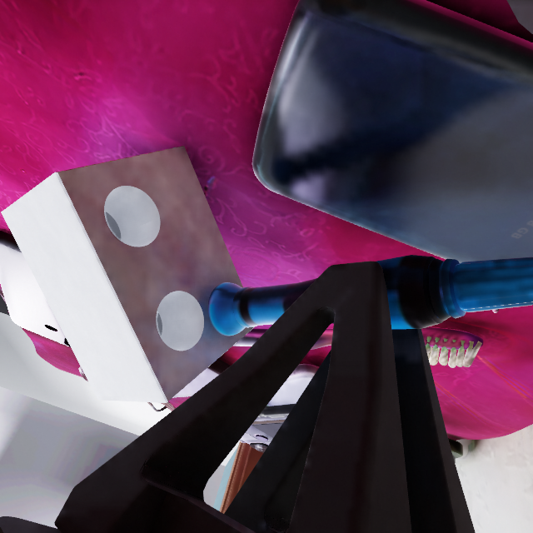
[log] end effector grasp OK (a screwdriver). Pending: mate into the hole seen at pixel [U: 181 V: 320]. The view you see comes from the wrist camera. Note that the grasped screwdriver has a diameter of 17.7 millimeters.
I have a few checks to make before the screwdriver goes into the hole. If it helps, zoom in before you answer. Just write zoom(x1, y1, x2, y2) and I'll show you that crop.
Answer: zoom(120, 240, 360, 480)
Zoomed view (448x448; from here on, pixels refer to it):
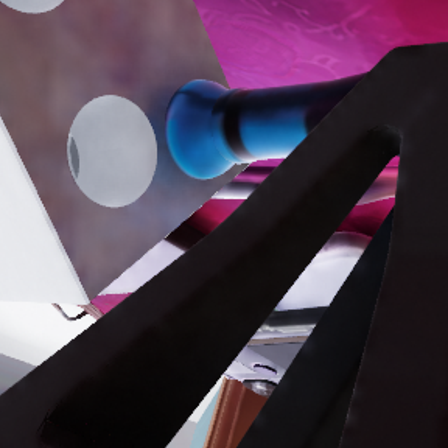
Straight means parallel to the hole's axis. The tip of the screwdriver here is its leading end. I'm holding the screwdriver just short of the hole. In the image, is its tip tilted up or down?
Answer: Up
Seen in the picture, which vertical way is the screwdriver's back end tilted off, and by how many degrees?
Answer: Down, 2.9°
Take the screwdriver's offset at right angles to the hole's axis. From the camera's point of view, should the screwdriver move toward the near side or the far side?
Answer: Toward the near side.
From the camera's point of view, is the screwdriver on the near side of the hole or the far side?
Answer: The far side.
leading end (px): (200, 129)
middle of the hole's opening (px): (114, 150)
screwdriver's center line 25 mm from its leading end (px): (309, 119)
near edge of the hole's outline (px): (68, 158)
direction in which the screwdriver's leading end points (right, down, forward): [-0.75, 0.13, 0.65]
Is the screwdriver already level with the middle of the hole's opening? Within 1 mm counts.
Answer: no
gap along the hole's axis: 4.4 mm
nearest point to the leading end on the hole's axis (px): (131, 147)
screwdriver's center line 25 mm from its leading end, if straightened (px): (311, 110)
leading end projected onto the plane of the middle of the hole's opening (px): (183, 132)
